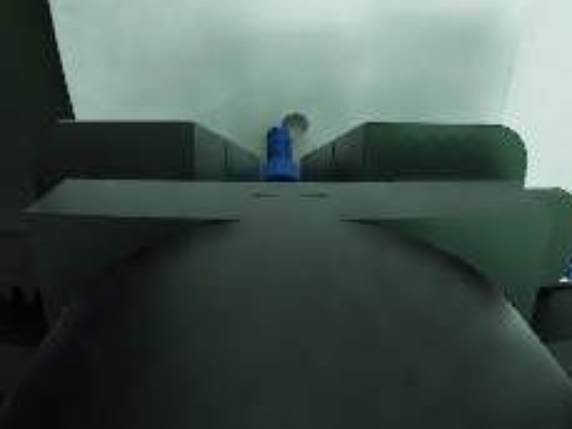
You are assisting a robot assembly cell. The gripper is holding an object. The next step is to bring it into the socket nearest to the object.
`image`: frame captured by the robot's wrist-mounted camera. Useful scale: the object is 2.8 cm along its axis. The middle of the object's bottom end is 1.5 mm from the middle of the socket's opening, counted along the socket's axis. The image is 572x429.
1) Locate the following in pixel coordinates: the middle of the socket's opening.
(295, 125)

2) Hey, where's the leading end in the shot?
(278, 136)

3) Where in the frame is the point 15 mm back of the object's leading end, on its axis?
(279, 163)

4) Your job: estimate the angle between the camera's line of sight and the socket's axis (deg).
32

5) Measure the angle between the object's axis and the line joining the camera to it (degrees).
34

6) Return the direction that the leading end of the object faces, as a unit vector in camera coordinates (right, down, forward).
[-0.09, -0.58, 0.81]

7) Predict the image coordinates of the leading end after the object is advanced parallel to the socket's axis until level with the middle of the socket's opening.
(278, 133)

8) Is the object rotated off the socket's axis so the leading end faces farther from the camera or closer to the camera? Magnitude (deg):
1° closer

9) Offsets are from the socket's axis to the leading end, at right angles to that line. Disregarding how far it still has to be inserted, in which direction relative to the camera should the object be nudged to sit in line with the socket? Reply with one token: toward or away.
toward
